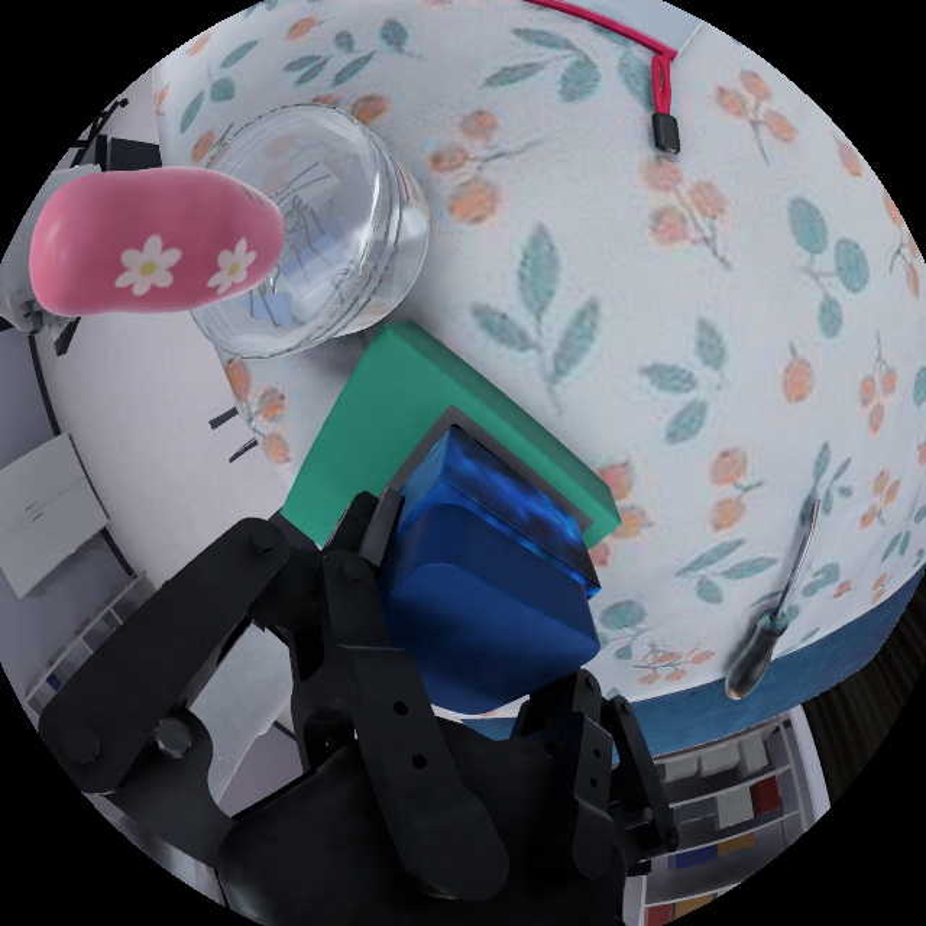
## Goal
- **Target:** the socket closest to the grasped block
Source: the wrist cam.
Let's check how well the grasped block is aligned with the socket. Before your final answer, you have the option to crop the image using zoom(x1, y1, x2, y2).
zoom(160, 370, 640, 850)
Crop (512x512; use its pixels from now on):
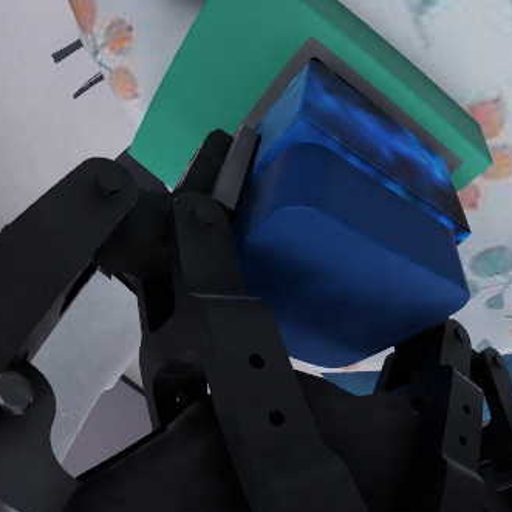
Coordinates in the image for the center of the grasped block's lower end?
(327, 170)
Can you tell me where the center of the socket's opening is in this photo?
(329, 165)
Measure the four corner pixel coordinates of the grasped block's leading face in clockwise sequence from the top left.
(311, 57), (445, 159), (338, 248), (215, 176)
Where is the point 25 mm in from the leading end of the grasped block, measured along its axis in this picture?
(325, 217)
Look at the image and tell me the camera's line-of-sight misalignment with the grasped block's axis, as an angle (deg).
37
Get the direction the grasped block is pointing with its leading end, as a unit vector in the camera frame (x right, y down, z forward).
[0.04, -0.44, 0.90]
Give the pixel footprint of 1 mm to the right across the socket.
2.6
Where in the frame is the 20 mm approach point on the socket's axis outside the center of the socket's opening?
(319, 198)
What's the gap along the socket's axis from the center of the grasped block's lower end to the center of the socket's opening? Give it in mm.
6.8 mm
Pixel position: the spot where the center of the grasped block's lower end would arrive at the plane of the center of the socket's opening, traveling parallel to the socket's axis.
(330, 160)
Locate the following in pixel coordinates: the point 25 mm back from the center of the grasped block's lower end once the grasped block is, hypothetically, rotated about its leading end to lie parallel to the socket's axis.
(313, 215)
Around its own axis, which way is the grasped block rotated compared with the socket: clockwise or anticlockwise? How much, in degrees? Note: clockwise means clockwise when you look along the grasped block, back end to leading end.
1 degree clockwise
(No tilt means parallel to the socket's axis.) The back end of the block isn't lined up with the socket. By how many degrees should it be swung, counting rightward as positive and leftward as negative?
-9°
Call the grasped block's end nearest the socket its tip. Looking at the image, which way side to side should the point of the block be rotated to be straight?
Right
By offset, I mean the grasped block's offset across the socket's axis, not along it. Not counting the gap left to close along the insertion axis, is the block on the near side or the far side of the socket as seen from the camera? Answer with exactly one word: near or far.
near
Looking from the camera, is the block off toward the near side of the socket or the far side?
Near side
